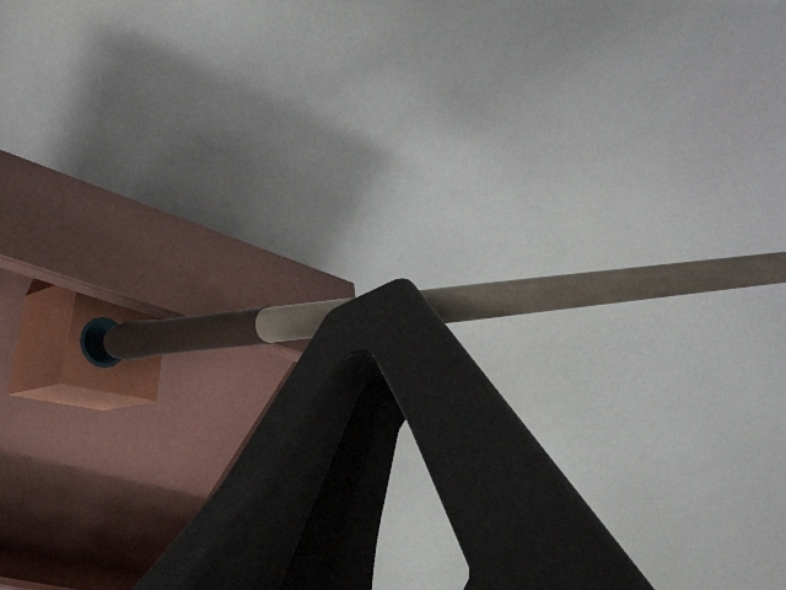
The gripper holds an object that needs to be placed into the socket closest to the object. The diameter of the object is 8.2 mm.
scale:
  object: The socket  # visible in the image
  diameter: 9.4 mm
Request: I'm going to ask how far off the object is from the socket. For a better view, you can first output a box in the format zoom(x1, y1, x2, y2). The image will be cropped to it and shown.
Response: zoom(0, 230, 240, 470)
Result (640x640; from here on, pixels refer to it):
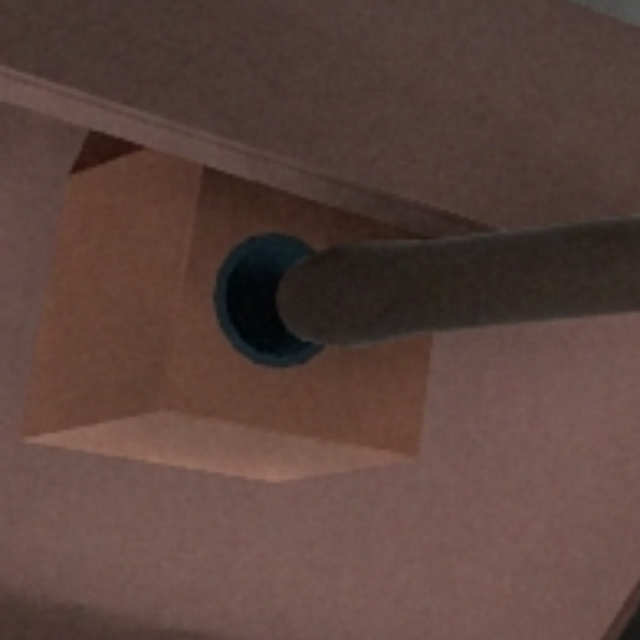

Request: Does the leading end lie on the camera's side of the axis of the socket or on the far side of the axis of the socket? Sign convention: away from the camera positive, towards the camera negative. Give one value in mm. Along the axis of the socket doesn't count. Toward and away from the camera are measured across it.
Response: -3

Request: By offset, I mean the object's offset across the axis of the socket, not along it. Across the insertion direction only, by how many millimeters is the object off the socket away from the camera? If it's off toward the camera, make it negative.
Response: -3 mm

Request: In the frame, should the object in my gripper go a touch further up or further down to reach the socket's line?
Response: up

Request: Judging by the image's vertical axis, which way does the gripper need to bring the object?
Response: Up

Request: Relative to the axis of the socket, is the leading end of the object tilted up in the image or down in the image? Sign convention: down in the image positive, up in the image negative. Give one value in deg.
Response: -4
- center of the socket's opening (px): (278, 300)
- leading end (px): (315, 299)
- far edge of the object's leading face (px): (354, 289)
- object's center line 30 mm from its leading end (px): (562, 271)
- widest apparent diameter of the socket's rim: 114 px
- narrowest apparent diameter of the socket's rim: 101 px
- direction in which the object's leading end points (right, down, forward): [-0.80, 0.10, 0.59]
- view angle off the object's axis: 33°
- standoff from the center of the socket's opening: 9 mm
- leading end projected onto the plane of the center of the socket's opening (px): (248, 315)
